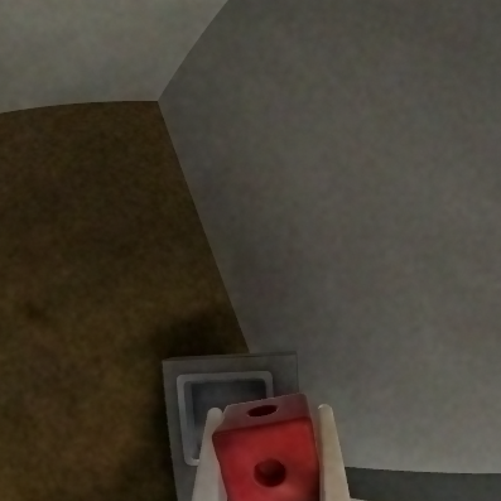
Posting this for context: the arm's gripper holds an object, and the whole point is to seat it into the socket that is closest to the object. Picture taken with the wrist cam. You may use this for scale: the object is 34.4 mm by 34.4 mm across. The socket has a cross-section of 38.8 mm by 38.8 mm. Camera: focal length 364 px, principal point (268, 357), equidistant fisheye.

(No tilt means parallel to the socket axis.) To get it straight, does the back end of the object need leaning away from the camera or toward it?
Toward the camera

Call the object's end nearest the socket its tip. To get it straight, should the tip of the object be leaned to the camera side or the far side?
Lean it 5° to the far side.

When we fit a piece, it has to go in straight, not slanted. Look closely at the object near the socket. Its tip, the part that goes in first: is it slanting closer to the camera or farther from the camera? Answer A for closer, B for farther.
A

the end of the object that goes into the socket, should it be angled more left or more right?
right

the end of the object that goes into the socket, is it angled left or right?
left

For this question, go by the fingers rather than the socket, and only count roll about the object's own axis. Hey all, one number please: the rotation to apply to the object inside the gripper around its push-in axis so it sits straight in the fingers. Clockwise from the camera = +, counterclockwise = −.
8°

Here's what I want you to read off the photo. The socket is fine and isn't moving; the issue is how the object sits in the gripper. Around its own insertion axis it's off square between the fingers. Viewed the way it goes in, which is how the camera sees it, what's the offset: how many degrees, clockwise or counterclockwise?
8 degrees counterclockwise

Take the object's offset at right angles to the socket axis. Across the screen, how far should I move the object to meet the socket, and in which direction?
21.7 mm to the left

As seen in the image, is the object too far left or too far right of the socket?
Too far right

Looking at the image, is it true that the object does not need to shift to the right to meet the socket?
Yes

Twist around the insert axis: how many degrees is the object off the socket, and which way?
8°, counterclockwise
